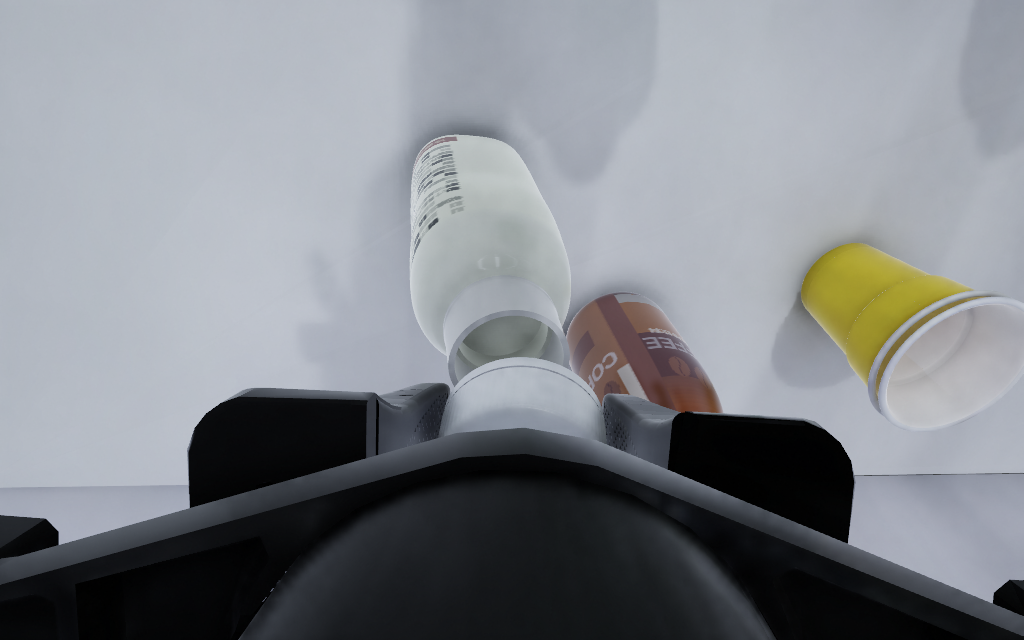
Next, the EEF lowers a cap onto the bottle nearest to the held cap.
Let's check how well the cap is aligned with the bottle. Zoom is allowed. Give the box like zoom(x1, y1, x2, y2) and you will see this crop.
zoom(370, 260, 660, 550)
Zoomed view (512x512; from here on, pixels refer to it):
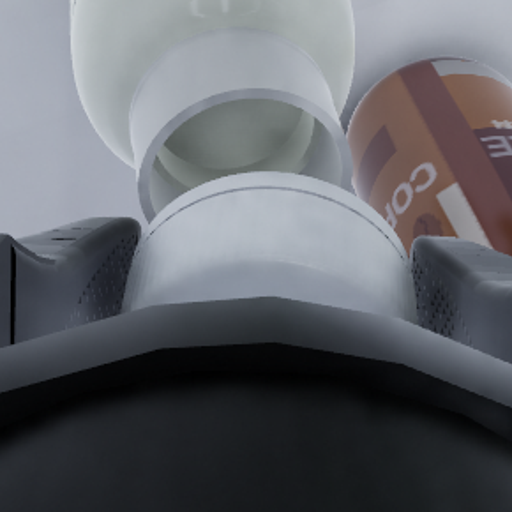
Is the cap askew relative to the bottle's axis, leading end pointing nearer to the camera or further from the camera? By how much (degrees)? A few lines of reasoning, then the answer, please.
Leading end at [270, 293]
10 mm back along its center line: [267, 342]
If it were straight, that would be at [283, 345]
The difference has a component of 5.9 px nearer to the camera
At about 5.63 px/mm, that's 5.9 / 5.63 = 1.0 mm
Its tail end leans asin(1.0 / 10) = 6° that way, so its leading end points further from the camera
Final answer: Further, 6°
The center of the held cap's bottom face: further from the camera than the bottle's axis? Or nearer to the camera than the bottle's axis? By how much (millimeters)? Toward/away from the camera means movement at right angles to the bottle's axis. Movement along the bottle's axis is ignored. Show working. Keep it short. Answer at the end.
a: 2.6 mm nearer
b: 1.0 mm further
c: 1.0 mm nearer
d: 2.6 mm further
Leading end at [270, 293], bottle at [246, 181]
Gap along the axis ≈ 22.7 mm
Pushed straight on, it lands at [247, 195]
Its miss has a component of 13.8 px further from the camera
Scale that way ≈ 5.21 px/mm
Offset = 13.8 / 5.21 = 2.6 mm
Final answer: d
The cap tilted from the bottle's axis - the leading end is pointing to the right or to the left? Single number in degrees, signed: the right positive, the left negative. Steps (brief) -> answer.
Leading end at [270, 293]
10 mm back along its center line: [267, 342]
If it were straight, that would be at [283, 345]
The difference has a component of 14.2 px to the left
At about 7.79 px/mm, that's 14.2 / 7.79 = 1.8 mm
Its tail end leans asin(1.8 / 10) = 10° that way, so its leading end points to the right
Final answer: 10
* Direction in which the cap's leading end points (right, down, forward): [0.06, -0.46, 0.89]
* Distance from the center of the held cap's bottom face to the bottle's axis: 2.7 mm
